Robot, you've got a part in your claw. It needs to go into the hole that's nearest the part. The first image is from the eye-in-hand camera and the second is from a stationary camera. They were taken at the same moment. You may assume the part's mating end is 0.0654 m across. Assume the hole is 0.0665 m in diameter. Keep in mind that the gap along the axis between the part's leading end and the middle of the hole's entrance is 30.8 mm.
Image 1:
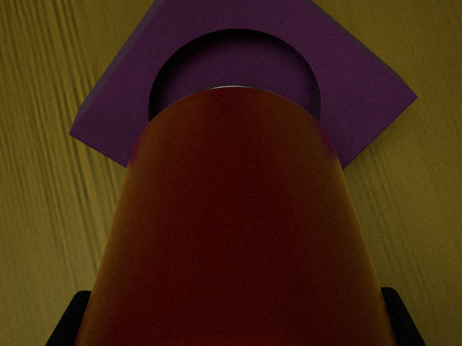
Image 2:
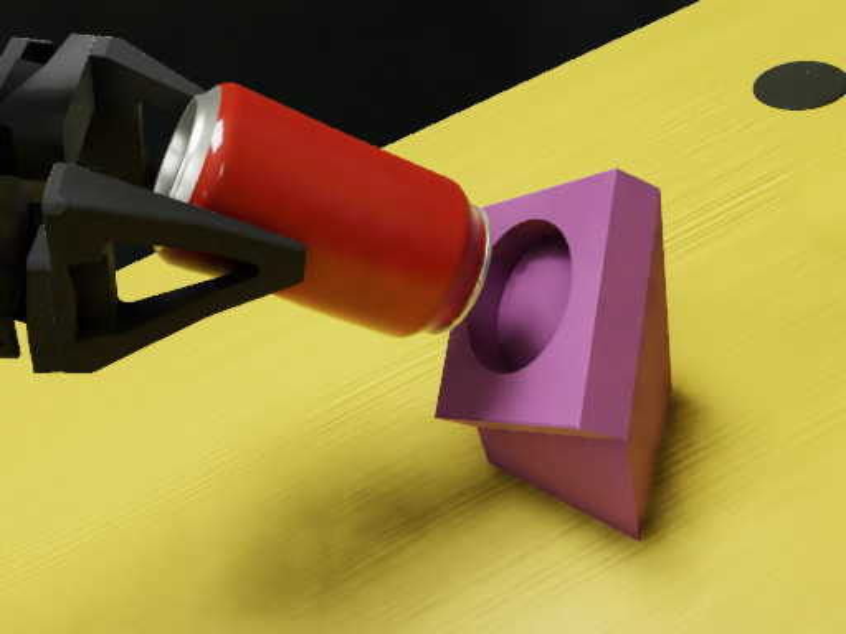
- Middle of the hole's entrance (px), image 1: (235, 113)
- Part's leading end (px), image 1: (233, 155)
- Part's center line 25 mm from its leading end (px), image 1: (233, 199)
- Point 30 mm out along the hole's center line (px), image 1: (241, 153)
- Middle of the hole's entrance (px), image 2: (515, 295)
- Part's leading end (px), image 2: (453, 270)
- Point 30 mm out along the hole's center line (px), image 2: (457, 275)
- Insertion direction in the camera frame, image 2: [0.83, 0.25, 0.51]
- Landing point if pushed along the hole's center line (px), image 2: (513, 291)
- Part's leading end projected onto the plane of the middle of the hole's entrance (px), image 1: (227, 115)
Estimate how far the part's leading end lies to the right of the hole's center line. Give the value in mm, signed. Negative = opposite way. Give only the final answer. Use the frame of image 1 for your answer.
-3.1
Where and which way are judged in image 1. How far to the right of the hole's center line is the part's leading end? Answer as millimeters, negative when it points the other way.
-3.1
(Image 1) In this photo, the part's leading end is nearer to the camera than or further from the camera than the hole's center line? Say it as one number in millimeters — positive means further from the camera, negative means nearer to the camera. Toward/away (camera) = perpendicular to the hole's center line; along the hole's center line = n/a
0.0
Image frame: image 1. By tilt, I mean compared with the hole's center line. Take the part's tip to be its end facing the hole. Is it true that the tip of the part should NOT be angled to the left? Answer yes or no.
no
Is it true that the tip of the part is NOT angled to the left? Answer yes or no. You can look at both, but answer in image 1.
yes
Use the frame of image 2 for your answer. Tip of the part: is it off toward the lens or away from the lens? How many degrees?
Toward the lens, 4°
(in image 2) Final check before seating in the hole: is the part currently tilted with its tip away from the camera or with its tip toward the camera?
It is tilted with its tip 4° toward the camera.
